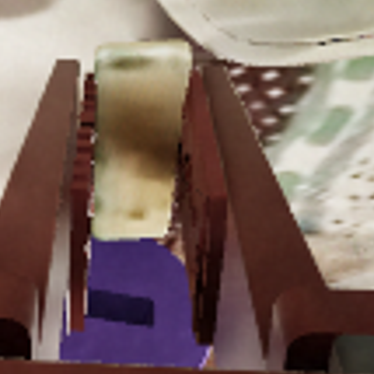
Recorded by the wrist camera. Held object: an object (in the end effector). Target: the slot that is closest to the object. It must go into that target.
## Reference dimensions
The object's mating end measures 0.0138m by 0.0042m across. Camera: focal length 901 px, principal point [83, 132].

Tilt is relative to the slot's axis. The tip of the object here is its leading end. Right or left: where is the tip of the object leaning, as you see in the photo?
right
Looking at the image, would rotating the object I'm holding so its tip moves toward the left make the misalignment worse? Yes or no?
No
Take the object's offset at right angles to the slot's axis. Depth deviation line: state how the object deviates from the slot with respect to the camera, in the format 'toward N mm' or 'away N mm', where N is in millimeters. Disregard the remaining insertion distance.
away 8.5 mm
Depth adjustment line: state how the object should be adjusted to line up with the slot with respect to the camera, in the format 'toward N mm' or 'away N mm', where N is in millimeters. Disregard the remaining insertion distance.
toward 8.5 mm
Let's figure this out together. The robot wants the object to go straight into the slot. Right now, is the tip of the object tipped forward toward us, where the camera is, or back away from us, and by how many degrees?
Forward toward us, 6 degrees.
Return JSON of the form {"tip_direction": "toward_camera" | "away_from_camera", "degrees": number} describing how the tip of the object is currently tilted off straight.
{"tip_direction": "toward_camera", "degrees": 6}
